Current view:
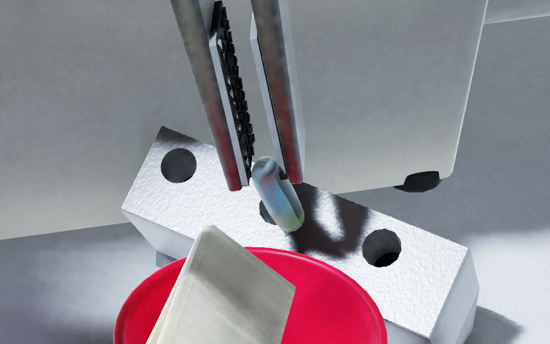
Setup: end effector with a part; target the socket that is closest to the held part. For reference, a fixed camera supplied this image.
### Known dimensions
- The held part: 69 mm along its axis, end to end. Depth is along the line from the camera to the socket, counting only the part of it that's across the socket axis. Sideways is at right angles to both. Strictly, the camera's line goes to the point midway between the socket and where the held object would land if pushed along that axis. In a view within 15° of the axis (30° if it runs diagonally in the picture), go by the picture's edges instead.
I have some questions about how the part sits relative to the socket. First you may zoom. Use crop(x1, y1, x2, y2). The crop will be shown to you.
crop(240, 160, 350, 270)
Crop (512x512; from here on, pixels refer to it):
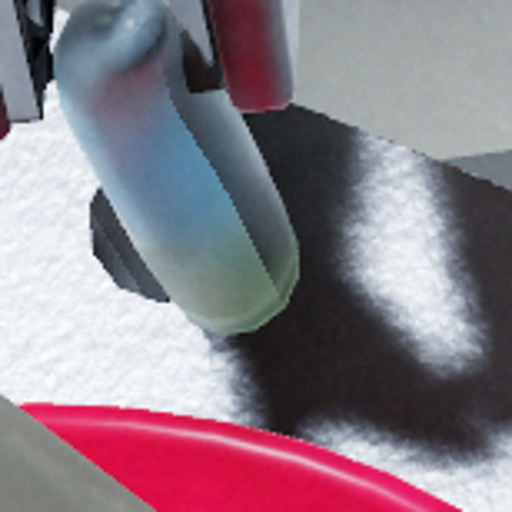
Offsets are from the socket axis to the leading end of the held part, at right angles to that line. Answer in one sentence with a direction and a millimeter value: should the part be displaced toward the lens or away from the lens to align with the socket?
It should be displaced 6 mm away from the lens.
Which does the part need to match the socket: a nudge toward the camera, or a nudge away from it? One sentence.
It needs a nudge away from the camera.
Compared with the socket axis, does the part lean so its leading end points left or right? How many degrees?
0 degrees
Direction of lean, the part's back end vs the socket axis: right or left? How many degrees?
0 degrees
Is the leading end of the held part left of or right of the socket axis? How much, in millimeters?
1 mm right
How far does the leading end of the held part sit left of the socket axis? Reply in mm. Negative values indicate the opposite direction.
-1
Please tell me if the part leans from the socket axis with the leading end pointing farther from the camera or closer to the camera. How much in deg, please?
3 degrees farther
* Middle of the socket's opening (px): x=178, y=214
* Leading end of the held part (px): x=234, y=269
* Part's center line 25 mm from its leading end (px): x=184, y=178
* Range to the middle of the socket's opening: 55.0 cm
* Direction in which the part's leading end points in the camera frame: [0.14, 0.27, 0.95]
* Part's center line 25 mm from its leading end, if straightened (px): x=172, y=162
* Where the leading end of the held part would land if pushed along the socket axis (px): x=237, y=275
